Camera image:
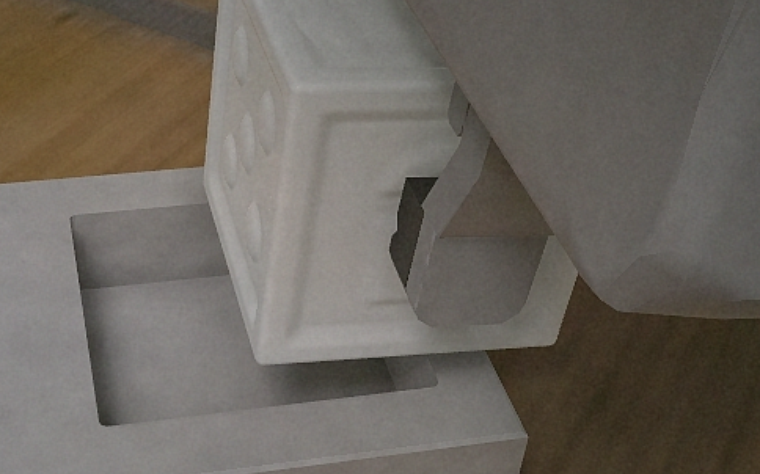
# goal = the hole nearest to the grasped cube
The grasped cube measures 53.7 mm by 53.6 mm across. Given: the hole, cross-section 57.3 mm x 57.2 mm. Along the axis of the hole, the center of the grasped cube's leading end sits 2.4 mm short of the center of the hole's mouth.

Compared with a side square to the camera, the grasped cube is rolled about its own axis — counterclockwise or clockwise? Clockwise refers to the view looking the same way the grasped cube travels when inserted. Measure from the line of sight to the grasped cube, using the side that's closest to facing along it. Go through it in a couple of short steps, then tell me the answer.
Across its lower end, its midline runs from [226, 268] to [502, 254]
Square to the camera, that would run from [226, 234] to [512, 288]
So it's rolled about 22° counterclockwise
Final answer: Counterclockwise
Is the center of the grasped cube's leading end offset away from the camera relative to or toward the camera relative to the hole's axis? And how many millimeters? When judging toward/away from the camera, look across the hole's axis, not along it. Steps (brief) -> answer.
Lower end at [368, 261], hole at [241, 294]
Gap along the axis ≈ 2.4 mm
Pushed straight in, it lands at [366, 271]
Its miss has a component of 33.6 px away from the camera
Scale that way ≈ 3.47 px/mm
Offset = 33.6 / 3.47 = 9.7 mm
Final answer: Away, 9.7 mm
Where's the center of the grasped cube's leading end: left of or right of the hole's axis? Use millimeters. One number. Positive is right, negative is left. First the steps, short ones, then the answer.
Lower end at [368, 261], hole at [241, 294]
Gap along the axis ≈ 2.4 mm
Pushed straight in, it lands at [366, 271]
Its miss has a component of 123.3 px right
Scale that way ≈ 5.43 px/mm
Offset = 123.3 / 5.43 = 22.7 mm
Final answer: +22.7
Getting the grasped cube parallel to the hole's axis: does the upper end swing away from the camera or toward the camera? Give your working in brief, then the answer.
If it were straight, the grasped cube would be seen about 51° from end-on
It's seen about 53° from end-on
Its upper end leans 53 - 51 = 2° away from the camera, so its lower end points toward the camera
Final answer: Toward
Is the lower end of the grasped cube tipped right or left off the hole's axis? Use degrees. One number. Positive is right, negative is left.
-3
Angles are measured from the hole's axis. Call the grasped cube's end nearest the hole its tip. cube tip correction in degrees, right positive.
3
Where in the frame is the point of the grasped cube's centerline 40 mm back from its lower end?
[404, 71]
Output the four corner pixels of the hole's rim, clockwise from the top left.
[69, 215], [353, 189], [440, 386], [99, 427]
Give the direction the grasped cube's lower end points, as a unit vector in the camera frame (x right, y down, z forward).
[-0.10, 0.78, 0.61]
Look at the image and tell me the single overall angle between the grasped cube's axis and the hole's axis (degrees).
4 deg
